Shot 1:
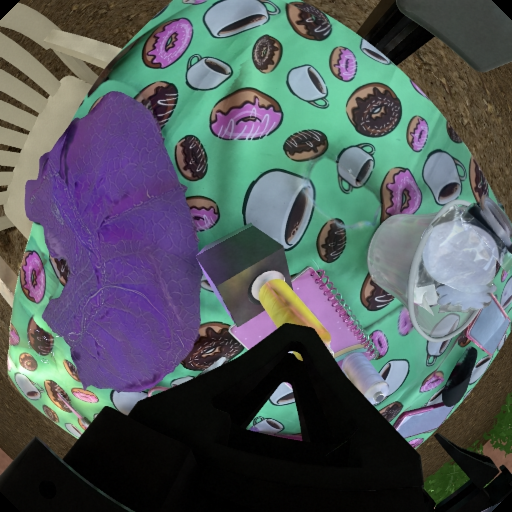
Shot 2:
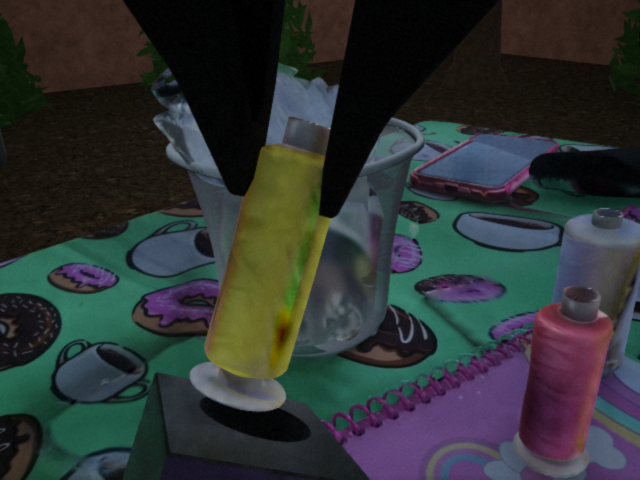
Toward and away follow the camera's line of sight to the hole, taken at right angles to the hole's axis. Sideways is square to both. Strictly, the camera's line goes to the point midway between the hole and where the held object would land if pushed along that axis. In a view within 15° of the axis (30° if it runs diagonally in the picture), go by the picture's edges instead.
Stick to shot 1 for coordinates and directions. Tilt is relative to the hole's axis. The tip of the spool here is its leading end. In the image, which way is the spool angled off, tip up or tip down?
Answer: Tip up
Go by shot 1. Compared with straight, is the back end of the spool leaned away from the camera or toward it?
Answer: Toward the camera
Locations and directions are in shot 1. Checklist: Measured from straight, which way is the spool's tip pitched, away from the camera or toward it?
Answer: The tip is pitched 6° away from the camera.
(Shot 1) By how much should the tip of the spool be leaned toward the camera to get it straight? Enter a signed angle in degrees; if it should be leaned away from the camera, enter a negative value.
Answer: 6°
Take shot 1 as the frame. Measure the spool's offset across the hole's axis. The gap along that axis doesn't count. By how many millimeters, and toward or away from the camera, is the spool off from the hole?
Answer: 5.9 mm toward the camera.
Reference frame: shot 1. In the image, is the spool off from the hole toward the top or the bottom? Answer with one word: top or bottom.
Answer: top
